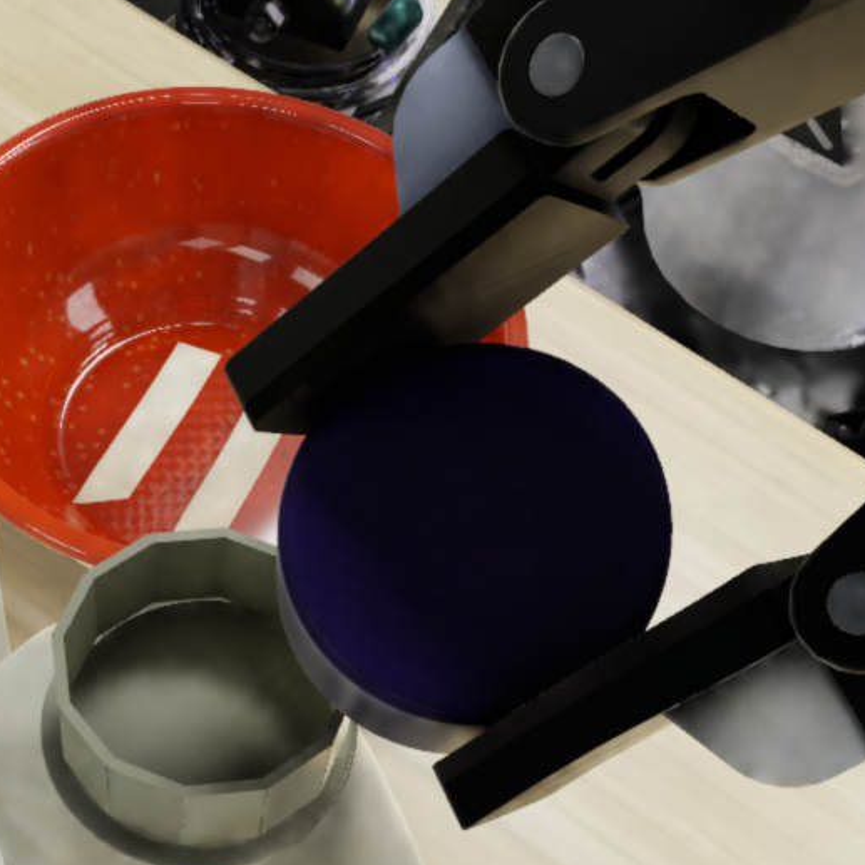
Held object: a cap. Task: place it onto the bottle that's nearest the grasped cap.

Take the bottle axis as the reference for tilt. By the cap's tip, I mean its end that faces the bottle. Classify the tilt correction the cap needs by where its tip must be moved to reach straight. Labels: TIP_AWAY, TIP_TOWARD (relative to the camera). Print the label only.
TIP_TOWARD

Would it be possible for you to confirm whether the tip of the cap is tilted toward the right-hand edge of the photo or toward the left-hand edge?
It is tilted toward the right-hand edge.

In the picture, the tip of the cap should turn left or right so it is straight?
left

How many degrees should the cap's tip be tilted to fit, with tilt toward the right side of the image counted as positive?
-2°

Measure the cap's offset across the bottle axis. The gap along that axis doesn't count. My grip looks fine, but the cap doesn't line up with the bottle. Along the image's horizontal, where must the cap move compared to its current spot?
To the left of it.

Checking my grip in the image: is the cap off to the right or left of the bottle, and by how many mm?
Right, 27 mm

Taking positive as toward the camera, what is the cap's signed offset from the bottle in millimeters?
-10 mm
